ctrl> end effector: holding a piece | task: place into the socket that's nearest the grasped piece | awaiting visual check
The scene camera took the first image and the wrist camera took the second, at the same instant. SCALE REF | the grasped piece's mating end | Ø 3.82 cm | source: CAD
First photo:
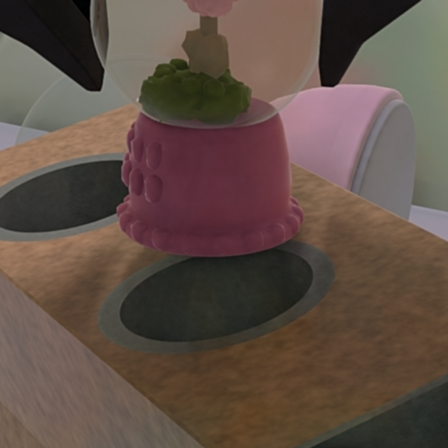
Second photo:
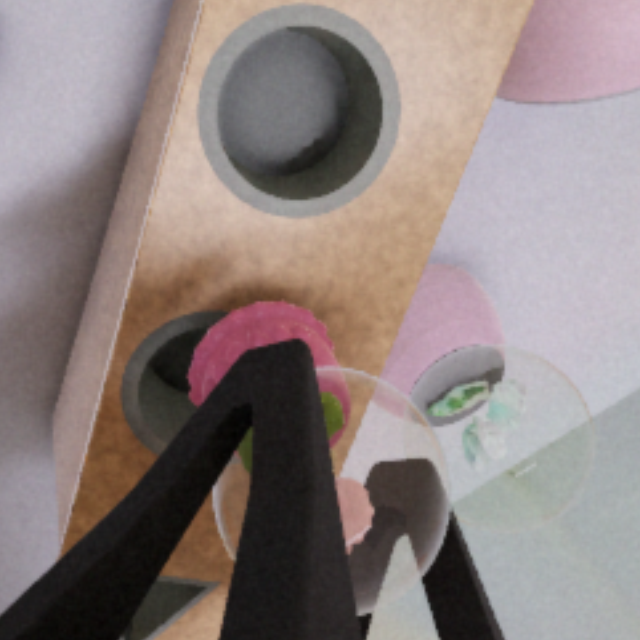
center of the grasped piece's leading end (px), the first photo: (210, 226)
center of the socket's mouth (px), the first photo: (216, 292)
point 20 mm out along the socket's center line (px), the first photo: (193, 200)
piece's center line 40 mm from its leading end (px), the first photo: (208, 32)
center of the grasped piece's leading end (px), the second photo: (259, 364)
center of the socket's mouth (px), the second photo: (212, 393)
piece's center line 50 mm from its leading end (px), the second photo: (345, 511)
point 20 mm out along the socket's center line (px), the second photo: (217, 437)
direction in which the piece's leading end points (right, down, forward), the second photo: [-0.34, -0.43, 0.84]
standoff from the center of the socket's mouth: 7.1 mm
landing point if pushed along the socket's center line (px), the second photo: (256, 351)
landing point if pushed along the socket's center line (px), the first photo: (218, 257)
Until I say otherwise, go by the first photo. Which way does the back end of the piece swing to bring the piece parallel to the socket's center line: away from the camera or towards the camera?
towards
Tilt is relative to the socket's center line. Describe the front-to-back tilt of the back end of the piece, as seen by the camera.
Leaning away from the camera
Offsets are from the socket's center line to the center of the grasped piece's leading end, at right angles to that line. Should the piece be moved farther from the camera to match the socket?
No
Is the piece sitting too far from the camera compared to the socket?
Yes
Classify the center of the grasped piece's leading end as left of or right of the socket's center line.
right
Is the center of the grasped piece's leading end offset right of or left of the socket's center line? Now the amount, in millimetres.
right, 2.0 mm
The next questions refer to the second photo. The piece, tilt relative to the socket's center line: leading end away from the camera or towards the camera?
towards
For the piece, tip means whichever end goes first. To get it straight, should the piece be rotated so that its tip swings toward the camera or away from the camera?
Away from the camera
